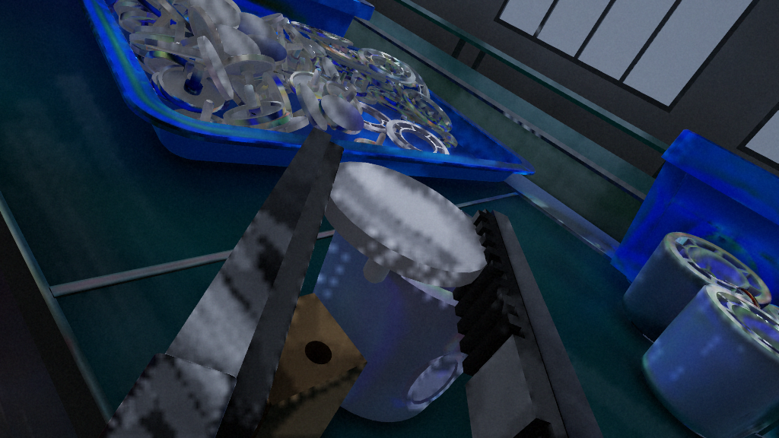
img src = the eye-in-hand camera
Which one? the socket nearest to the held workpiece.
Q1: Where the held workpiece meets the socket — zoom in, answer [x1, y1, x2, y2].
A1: [220, 138, 520, 438]
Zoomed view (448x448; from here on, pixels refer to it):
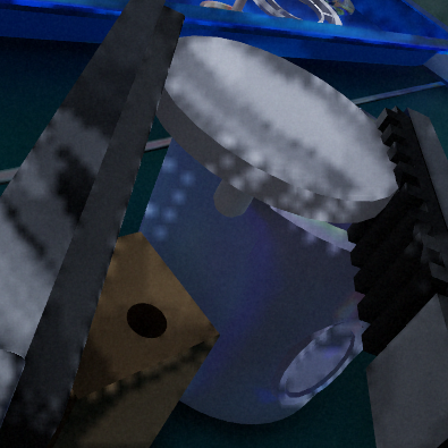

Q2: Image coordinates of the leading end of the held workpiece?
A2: [226, 208]

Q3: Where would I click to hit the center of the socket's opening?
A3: [147, 320]

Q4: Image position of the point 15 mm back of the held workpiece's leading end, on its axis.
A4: [279, 116]

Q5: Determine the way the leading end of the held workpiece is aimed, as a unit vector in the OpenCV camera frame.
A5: [-0.44, 0.80, 0.42]

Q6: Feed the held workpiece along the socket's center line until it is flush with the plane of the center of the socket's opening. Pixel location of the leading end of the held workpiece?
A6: [151, 341]

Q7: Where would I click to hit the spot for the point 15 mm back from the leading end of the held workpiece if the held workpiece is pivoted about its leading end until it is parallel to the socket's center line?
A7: [277, 117]

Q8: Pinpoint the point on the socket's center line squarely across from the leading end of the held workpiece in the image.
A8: [218, 189]

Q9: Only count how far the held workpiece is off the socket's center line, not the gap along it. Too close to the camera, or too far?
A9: Too close.

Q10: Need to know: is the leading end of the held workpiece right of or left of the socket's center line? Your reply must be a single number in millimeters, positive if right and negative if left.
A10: 2.2

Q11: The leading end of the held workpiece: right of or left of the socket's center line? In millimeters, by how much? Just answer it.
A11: Right, 2.2 mm

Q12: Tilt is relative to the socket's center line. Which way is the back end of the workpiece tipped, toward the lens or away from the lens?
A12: Away from the lens
